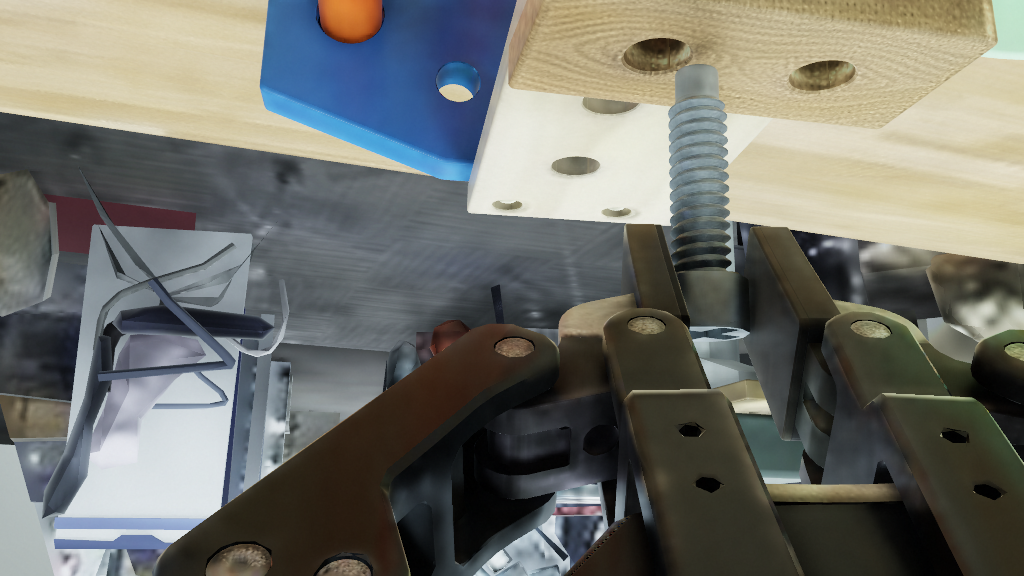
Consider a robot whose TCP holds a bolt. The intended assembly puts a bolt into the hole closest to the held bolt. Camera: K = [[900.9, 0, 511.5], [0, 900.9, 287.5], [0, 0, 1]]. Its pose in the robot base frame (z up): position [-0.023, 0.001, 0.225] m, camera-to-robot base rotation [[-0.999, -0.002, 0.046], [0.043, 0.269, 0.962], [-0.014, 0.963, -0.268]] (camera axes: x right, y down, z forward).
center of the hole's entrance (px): [657, 56]
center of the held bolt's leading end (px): [696, 72]
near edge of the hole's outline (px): [655, 39]
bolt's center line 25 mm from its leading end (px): [699, 193]
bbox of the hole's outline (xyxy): [623, 39, 690, 73]
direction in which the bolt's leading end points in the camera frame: [0.02, -0.98, 0.21]
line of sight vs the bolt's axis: 65 degrees
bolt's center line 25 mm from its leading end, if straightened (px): [701, 191]
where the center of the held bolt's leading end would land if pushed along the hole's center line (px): [695, 52]
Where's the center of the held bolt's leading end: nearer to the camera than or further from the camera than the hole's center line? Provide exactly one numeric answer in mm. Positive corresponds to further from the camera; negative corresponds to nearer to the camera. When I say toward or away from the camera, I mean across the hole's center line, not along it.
-0.5
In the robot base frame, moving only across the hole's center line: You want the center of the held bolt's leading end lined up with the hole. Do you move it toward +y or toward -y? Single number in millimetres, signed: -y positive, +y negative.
-1.6
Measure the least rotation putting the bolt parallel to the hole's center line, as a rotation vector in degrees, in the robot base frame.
[3, -1, 0]
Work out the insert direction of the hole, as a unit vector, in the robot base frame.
[0.00, 0.00, -1.00]
